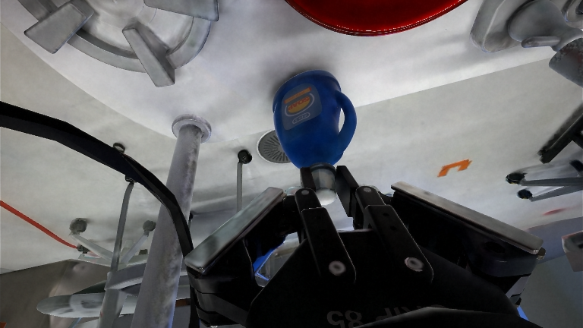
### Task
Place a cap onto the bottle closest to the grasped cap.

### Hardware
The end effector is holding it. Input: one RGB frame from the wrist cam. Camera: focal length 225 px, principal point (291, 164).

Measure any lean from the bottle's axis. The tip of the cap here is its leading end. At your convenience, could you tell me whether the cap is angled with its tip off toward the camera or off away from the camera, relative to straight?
Away
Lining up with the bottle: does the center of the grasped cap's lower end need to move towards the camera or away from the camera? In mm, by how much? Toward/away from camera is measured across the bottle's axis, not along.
0.5 mm away
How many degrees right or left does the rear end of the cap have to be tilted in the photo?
4° right.
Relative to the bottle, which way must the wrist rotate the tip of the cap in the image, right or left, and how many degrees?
Left, 4 degrees
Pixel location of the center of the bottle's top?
(318, 164)
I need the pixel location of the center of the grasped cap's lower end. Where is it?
(320, 174)
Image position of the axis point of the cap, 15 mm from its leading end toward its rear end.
(322, 188)
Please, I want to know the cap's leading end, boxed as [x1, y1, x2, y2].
[304, 161, 337, 185]
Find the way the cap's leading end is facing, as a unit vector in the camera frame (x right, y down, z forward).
[0.01, -0.67, 0.75]
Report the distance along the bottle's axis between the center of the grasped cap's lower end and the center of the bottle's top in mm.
10.4 mm
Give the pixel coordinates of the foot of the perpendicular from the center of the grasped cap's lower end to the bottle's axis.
(320, 174)
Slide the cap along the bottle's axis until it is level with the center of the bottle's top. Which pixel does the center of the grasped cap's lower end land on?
(318, 163)
